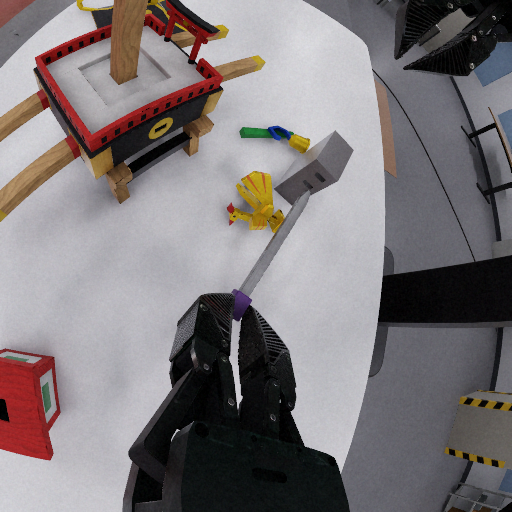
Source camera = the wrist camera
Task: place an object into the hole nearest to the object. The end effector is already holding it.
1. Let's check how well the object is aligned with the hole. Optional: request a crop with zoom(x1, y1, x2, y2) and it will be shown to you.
zoom(260, 150, 360, 250)
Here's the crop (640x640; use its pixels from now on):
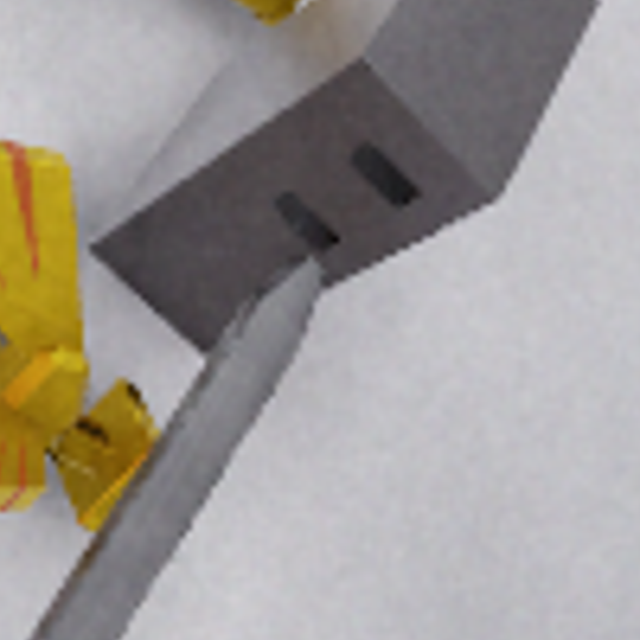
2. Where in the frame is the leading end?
(310, 264)
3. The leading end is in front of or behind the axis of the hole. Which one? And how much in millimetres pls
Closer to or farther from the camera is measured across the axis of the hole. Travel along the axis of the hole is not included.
in front, 2 mm
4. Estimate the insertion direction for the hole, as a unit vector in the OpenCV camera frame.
[0.51, -0.78, 0.37]
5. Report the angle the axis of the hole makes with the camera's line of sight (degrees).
49°
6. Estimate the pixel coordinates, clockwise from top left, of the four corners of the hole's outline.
(266, 204), (290, 189), (342, 240), (317, 254)
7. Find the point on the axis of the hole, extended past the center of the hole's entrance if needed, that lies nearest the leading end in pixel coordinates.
(282, 256)
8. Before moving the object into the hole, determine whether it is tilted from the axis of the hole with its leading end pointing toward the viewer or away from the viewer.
toward
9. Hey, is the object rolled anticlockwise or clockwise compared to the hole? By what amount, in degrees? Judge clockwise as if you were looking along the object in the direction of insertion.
Hard to tell from this view: probably between 18° clockwise and 18° anticlockwise. A closer look or another angle would help.
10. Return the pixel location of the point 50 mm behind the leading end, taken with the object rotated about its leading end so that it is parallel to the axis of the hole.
(159, 508)
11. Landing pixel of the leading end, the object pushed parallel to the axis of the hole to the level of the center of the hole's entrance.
(331, 230)
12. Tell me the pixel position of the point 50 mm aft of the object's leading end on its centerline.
(145, 526)
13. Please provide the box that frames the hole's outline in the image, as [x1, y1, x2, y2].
[266, 189, 342, 254]
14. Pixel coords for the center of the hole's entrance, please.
(304, 222)
